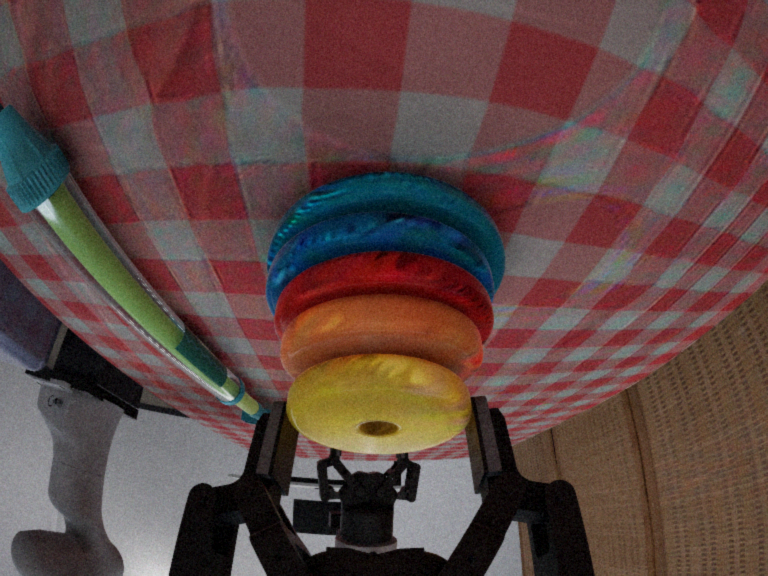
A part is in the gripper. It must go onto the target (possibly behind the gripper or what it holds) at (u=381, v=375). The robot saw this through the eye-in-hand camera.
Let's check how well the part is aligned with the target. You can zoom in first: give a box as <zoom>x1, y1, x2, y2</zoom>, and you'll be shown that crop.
<zoom>210, 166, 620, 576</zoom>
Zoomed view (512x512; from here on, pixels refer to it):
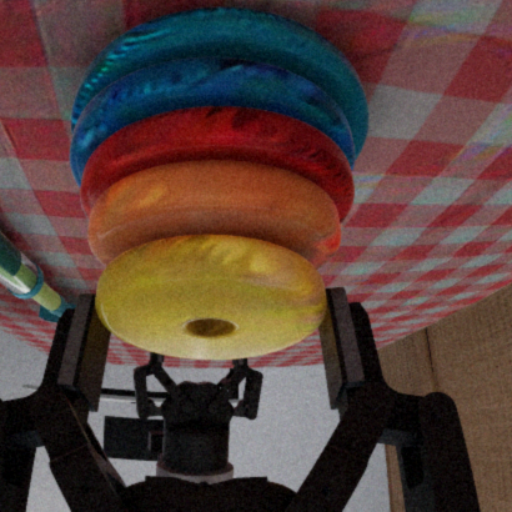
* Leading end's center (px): [211, 291]
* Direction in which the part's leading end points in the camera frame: [0.00, -0.70, 0.71]
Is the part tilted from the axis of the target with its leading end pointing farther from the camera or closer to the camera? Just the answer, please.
Farther
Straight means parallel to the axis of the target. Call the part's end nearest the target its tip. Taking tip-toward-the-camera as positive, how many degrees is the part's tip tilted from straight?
-10 degrees
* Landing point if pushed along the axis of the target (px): [211, 267]
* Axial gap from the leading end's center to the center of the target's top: 8.8 mm
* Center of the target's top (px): [214, 262]
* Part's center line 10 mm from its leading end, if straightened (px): [211, 318]
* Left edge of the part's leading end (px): [105, 287]
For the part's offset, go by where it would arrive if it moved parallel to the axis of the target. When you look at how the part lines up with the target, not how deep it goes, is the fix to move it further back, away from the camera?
No
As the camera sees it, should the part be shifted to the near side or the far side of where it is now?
the near side
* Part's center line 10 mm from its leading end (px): [210, 317]
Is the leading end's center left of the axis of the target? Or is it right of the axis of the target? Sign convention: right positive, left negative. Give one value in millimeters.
-1.2
